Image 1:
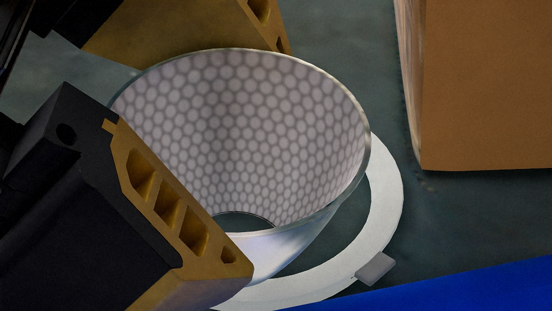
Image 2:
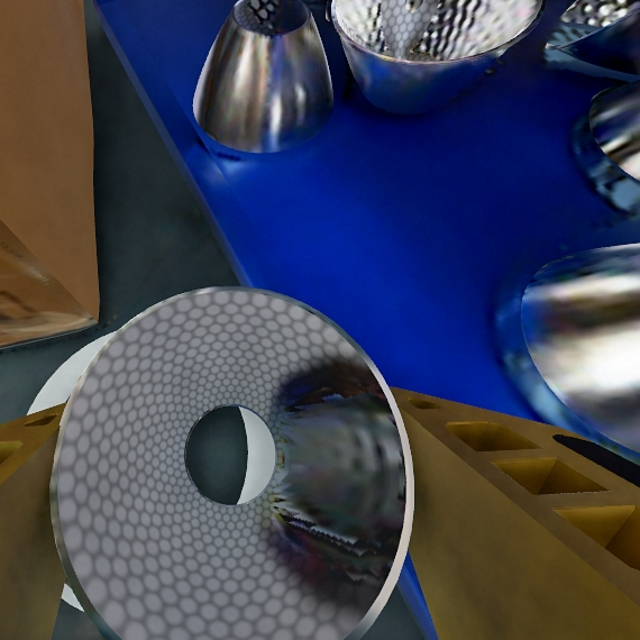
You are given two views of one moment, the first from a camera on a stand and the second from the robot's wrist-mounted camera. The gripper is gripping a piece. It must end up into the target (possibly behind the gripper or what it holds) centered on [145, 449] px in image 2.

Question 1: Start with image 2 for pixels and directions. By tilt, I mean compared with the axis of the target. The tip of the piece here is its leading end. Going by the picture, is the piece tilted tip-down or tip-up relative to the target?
tip-down

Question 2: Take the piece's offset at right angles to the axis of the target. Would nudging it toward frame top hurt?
No

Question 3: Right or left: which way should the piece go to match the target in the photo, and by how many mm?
Left, 29 mm
